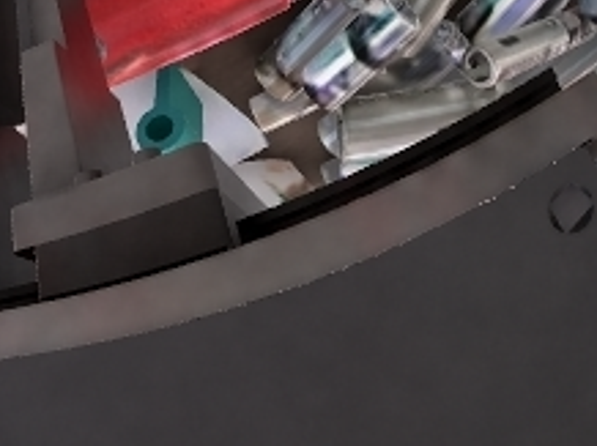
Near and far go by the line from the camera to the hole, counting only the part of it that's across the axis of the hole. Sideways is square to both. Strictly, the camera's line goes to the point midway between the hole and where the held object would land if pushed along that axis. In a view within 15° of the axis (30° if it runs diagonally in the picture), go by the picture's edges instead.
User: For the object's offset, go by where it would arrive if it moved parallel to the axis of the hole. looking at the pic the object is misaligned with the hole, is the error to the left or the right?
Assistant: to the left
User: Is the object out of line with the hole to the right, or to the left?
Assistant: left
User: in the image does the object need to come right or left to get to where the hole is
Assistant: right
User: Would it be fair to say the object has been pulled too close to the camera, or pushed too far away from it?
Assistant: pulled
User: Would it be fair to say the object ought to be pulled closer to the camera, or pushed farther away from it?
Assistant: pushed
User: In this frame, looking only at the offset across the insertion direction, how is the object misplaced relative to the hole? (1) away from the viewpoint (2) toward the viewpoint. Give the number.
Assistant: 2
